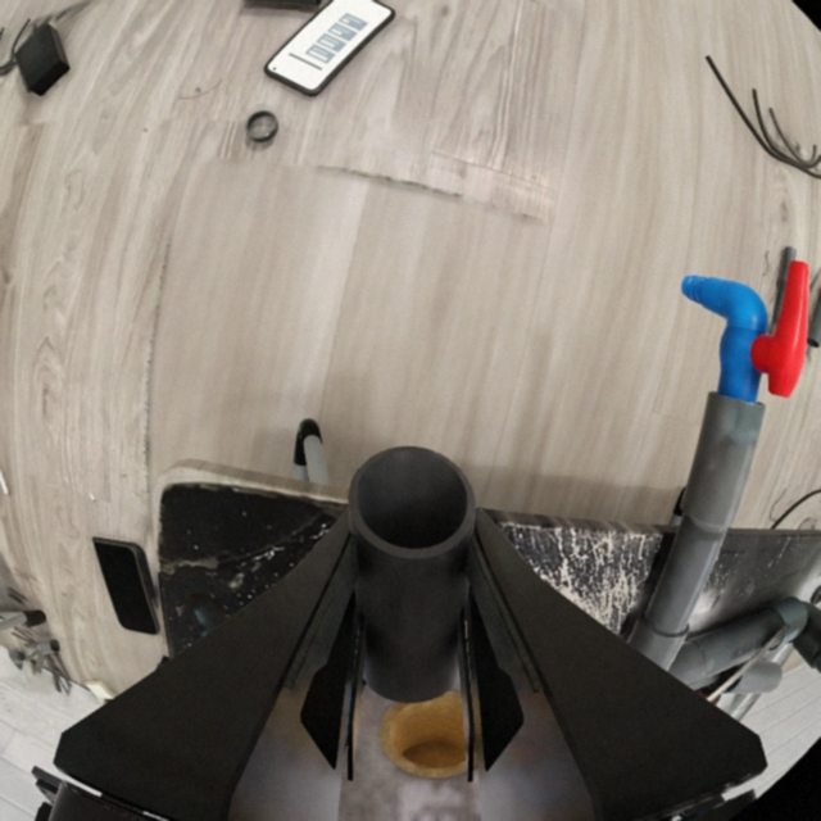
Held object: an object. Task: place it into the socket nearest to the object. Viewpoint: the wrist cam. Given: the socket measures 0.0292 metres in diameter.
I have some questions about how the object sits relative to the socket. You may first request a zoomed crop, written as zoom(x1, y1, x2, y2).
zoom(190, 370, 610, 790)
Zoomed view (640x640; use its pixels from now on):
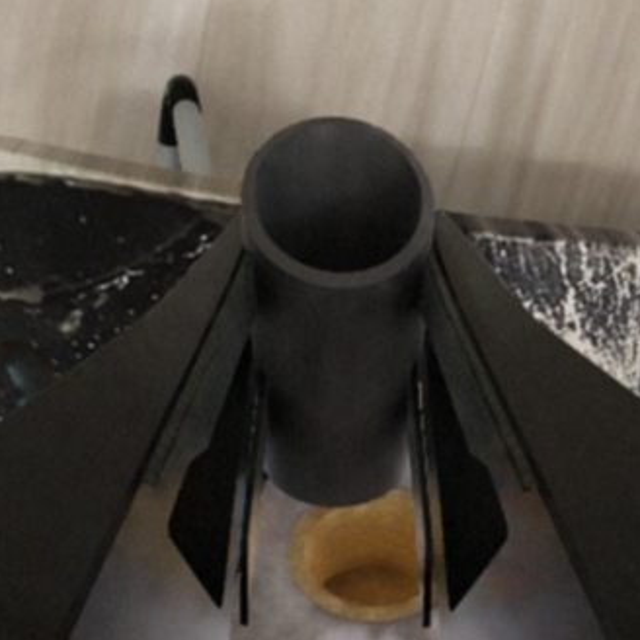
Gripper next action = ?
Move the object 0.0081 m right and 0.0013 m towards the camera. Then guide it straight in.
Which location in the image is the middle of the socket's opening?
(375, 549)
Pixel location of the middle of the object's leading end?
(335, 451)
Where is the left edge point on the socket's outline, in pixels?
(305, 548)
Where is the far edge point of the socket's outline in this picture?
(375, 498)
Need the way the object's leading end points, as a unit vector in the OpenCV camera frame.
[-0.01, 0.97, 0.24]
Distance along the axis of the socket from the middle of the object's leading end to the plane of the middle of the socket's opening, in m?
0.0324 m
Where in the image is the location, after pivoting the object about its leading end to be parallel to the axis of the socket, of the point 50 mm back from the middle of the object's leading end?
(333, 212)
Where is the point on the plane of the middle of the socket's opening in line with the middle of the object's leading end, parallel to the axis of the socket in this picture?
(336, 544)
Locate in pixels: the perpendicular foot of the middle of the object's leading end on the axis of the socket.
(381, 457)
